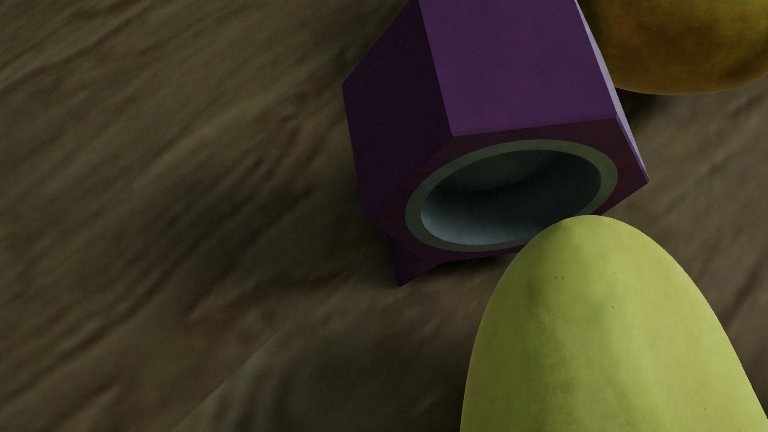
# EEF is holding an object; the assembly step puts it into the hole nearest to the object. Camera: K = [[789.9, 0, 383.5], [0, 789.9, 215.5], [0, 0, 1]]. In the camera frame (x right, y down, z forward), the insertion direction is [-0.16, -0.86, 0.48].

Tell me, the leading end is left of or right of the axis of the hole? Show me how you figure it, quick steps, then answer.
Leading end at (585, 220), hole at (510, 200)
Gap along the axis ≈ 8.2 mm
Pushed straight in, it lands at (573, 184)
Its miss has a component of 65.3 px right
Scale that way ≈ 5.15 px/mm
Offset = 65.3 / 5.15 = 12.7 mm
=> right

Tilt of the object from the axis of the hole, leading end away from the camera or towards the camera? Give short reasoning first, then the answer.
If it were straight, the object would be seen about 65° from end-on
It's seen about 67° from end-on
Its tail end leans 67 - 65 = 2° away from the camera, so its leading end points towards the camera
=> towards

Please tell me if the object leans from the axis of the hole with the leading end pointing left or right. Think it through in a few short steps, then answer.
Leading end at (585, 220)
30 mm back along its center line: (598, 376)
If it were straight, that would be at (634, 370)
The difference has a component of 35.9 px left
At about 5.85 px/mm, that's 35.9 / 5.85 = 6.1 mm
Its tail end leans asin(6.1 / 30) = 12° that way, so its leading end points right
=> right

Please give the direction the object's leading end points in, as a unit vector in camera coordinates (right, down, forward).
[0.03, -0.92, 0.40]

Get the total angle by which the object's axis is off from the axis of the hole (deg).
12 degrees

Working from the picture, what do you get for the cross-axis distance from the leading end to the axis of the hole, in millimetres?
12.7 mm
